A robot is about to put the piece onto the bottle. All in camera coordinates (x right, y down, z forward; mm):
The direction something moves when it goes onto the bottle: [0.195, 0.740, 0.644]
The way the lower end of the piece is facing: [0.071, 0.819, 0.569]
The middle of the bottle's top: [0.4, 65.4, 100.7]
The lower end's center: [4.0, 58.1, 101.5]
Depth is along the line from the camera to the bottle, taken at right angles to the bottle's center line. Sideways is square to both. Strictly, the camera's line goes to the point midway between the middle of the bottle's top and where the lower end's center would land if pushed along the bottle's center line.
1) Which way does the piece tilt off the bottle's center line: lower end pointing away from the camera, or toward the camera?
Toward
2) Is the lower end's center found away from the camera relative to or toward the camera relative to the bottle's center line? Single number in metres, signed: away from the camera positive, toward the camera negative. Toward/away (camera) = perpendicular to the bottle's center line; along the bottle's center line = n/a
0.0025
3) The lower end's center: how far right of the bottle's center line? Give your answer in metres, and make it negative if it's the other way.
0.0066
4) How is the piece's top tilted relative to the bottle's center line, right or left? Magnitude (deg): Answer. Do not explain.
9° right
